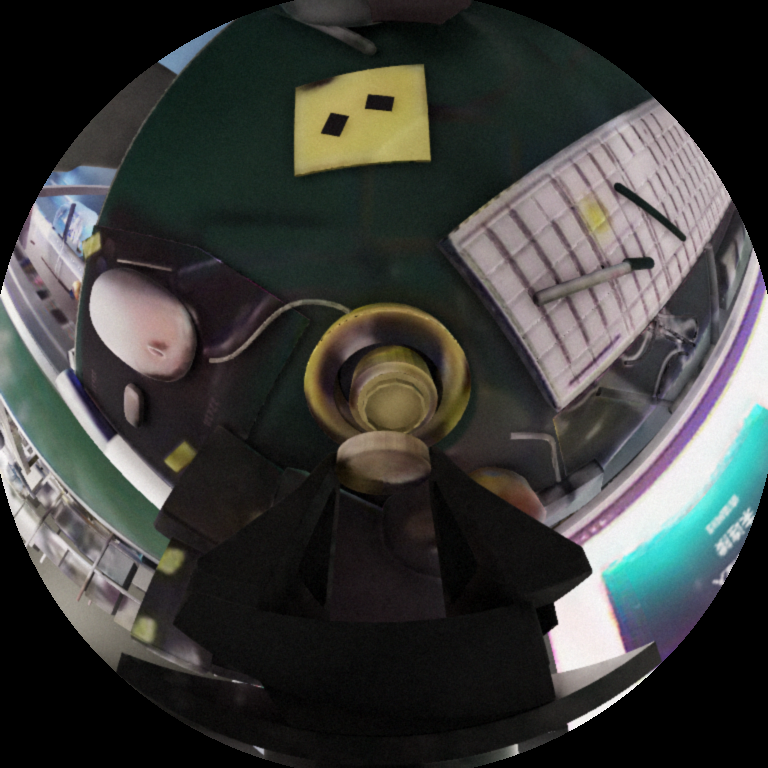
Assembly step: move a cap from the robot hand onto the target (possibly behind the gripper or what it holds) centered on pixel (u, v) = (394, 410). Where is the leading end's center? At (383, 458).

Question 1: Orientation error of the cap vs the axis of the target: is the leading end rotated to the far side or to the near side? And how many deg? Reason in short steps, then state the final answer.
Leading end at (383, 458)
10 mm back along its center line: (383, 478)
If it were straight, that would be at (383, 475)
The difference has a component of 4.3 px to the far side
At about 1.65 px/mm, that's 4.3 / 1.65 = 2.6 mm
Its tail end leans asin(2.6 / 10) = 15° that way, so its leading end points to the near side
Final answer: Near side, 15°
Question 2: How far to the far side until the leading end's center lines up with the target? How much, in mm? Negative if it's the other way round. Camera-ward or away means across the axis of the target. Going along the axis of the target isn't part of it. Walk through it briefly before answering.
Leading end at (383, 458), target at (394, 410)
Gap along the axis ≈ 34.8 mm
Pushed straight on, it lands at (382, 414)
Its miss has a component of 2.7 px to the far side
Scale that way ≈ 1.56 px/mm
Offset = 2.7 / 1.56 = 1.7 mm
Final answer: -1.7
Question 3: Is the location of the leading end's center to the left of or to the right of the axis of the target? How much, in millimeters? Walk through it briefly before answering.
Leading end at (383, 458), target at (394, 410)
Gap along the axis ≈ 34.8 mm
Pushed straight on, it lands at (382, 414)
Its miss has a component of 12.2 px left
Scale that way ≈ 1.87 px/mm
Offset = 12.2 / 1.87 = 6.5 mm
Final answer: Left, 6.5 mm
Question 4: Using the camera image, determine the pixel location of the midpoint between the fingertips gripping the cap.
(383, 460)
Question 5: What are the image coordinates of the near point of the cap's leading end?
(380, 430)
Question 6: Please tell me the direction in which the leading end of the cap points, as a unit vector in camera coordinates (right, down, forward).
[-0.02, -0.68, 0.74]
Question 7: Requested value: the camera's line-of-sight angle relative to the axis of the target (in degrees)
33°
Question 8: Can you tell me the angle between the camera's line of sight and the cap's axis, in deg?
58°
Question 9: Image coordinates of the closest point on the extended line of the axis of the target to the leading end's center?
(398, 454)
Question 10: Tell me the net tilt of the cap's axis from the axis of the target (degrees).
15°
